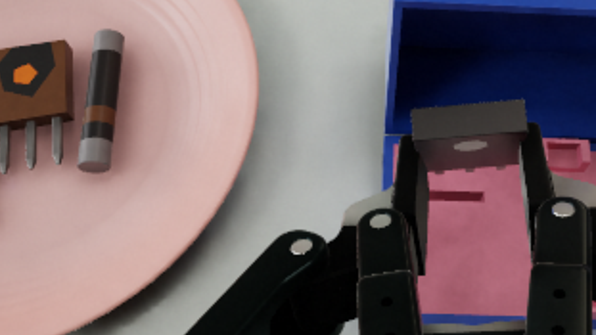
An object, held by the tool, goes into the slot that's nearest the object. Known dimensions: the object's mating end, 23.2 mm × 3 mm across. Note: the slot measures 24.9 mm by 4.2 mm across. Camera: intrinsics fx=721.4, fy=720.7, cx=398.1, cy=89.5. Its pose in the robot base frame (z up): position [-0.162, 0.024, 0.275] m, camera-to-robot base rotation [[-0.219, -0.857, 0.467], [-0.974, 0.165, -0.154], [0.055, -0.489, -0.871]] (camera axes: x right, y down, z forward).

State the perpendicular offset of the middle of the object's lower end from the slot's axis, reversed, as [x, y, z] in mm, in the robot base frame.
[4.6, 0.9, 0.0]
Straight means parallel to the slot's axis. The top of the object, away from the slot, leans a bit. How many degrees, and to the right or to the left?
5.2° to the left
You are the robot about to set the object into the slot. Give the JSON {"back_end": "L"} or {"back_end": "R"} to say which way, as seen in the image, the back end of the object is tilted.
{"back_end": "L"}
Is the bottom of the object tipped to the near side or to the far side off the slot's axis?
far side
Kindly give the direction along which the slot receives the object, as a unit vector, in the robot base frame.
[0.00, 0.00, -1.00]
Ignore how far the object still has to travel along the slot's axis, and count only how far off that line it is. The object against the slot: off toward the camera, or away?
toward the camera
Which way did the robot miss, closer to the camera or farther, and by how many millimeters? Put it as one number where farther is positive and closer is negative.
-3 mm
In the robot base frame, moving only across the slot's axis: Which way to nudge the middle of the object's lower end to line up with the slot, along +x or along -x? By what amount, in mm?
5 mm +x
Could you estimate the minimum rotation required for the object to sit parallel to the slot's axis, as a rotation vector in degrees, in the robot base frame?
[10, 6, 0]
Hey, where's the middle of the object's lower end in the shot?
(469, 170)
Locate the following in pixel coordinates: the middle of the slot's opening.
(451, 195)
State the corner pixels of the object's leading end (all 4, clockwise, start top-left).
(436, 170), (502, 165), (502, 170), (437, 176)
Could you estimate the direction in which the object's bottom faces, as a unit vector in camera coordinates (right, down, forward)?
[0.10, 0.35, 0.93]
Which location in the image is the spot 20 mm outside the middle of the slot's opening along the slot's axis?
(458, 175)
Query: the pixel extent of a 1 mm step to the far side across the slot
2.5
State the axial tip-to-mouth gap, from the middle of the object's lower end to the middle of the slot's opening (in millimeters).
35
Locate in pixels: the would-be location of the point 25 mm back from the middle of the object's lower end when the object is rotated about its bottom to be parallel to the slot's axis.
(481, 138)
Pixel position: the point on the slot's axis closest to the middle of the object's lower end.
(463, 158)
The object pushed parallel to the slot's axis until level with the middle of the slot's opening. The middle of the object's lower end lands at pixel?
(456, 206)
